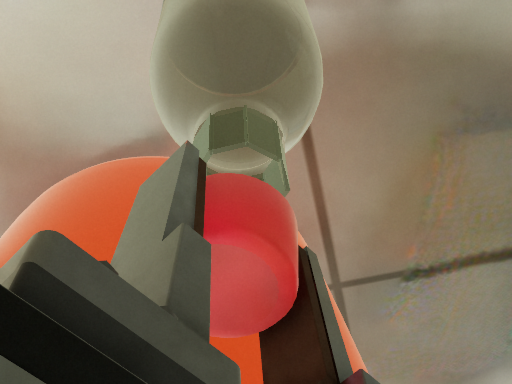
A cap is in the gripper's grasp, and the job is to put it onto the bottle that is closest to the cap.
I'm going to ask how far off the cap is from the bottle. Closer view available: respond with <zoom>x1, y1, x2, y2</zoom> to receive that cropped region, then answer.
<zoom>90, 60, 350, 320</zoom>
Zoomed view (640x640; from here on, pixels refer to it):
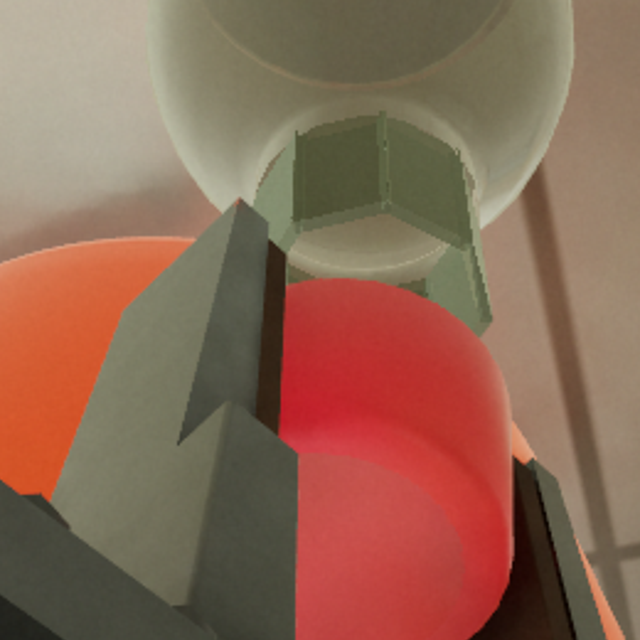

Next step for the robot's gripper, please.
Tilt the cap's rear end 5° right and 3° farther from the camera, pivoting on its leading end. Shift the cap 2 mm right and 2 mm closer to the camera. Then push it straight on.
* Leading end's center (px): (349, 407)
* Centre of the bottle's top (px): (370, 308)
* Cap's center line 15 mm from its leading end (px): (334, 505)
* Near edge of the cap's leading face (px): (346, 271)
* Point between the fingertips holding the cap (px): (348, 403)
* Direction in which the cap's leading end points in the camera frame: [0.05, -0.53, 0.85]
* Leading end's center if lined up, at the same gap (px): (373, 393)
